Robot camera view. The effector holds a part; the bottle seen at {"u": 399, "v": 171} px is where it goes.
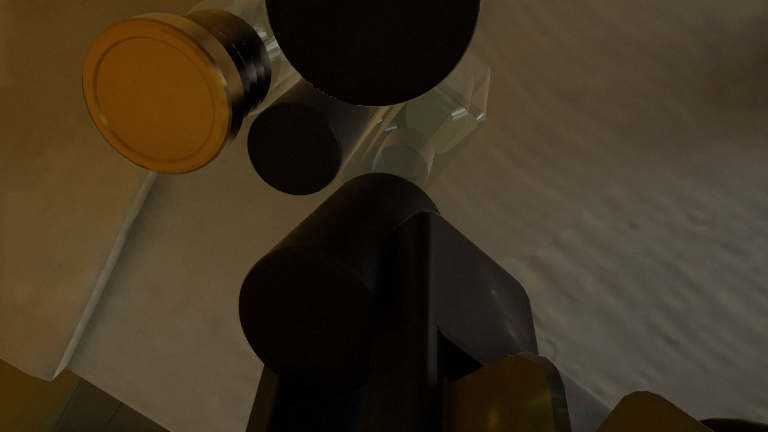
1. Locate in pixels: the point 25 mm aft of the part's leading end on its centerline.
(318, 316)
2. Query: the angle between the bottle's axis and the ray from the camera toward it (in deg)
24 degrees
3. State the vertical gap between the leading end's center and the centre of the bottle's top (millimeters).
42 mm
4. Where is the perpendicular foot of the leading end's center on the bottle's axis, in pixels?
(358, 270)
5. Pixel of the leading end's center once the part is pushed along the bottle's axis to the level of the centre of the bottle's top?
(419, 141)
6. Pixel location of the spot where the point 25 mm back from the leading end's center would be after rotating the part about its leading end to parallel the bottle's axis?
(345, 331)
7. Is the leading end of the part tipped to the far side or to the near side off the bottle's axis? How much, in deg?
Far side, 1 degree
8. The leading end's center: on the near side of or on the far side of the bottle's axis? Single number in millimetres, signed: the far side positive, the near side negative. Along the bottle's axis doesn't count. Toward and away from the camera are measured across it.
-8
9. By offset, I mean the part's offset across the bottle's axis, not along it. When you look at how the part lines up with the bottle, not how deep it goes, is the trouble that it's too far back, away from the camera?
No
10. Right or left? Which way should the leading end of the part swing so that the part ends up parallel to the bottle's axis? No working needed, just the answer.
Left
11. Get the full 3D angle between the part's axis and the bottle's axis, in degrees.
8 degrees
